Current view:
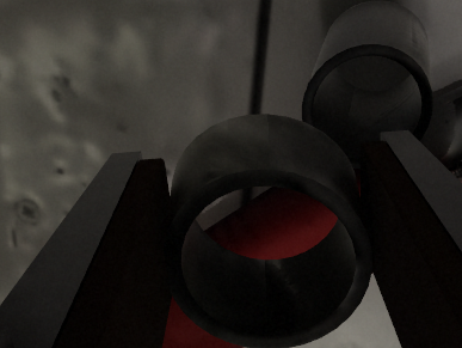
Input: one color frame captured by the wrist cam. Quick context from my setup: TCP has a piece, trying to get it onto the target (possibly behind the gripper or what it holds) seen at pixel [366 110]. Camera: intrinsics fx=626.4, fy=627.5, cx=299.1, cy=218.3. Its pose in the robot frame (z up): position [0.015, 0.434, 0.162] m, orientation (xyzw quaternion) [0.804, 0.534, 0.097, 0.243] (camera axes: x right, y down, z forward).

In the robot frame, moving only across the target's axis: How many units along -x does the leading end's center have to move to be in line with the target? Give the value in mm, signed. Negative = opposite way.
-6
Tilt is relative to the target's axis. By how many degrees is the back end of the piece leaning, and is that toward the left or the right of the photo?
10°, toward the right.
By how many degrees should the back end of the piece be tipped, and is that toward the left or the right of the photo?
10°, toward the left.
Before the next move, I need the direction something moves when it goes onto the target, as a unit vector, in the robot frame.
[0.00, 0.00, -1.00]
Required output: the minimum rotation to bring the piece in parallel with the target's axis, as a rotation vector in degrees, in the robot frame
[9, -5, 0]
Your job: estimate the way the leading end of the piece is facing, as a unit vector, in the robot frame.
[-0.08, -0.16, -0.98]
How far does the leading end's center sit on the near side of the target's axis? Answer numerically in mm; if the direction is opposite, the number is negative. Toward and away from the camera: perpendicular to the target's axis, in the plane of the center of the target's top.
-2
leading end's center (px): (266, 195)
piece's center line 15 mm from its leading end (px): (270, 252)
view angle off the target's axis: 20°
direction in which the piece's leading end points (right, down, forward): [-0.08, -0.50, 0.86]
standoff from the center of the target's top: 37 mm
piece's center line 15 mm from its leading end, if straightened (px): (248, 251)
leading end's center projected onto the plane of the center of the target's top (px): (294, 108)
